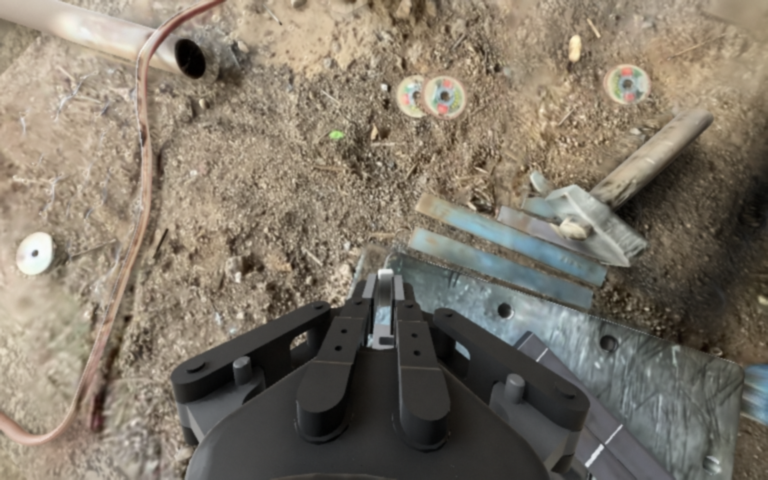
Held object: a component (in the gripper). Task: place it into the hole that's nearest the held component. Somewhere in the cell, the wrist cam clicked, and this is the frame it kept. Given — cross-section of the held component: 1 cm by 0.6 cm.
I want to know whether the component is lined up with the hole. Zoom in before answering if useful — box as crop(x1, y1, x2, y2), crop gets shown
crop(330, 240, 470, 380)
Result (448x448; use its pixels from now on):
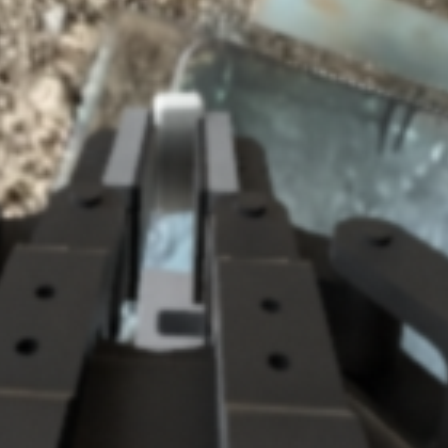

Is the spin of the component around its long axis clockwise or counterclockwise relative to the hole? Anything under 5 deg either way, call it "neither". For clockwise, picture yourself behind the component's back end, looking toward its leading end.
Counterclockwise

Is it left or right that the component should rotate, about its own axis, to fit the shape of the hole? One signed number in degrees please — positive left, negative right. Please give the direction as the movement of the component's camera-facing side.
12

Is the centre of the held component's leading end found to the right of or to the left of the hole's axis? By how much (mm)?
Left, 3.2 mm

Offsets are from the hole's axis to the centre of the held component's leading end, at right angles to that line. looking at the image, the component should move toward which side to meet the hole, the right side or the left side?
the right side

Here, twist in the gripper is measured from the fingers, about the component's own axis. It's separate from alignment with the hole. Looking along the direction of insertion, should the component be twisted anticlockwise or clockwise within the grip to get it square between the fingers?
clockwise

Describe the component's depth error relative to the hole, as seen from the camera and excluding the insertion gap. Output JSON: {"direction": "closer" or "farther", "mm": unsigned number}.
{"direction": "farther", "mm": 7.9}

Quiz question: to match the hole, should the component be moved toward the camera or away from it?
Toward it
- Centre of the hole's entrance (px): (182, 323)
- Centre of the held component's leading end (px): (174, 207)
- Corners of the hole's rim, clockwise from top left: (159, 310), (206, 312), (206, 337), (157, 334)
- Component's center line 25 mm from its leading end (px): (178, 110)
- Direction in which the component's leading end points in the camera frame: [-0.03, 0.92, 0.39]
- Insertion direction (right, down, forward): [-0.04, 0.92, 0.39]
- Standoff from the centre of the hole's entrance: 25.7 mm
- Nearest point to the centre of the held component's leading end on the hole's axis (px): (187, 232)
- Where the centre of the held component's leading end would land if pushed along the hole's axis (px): (170, 295)
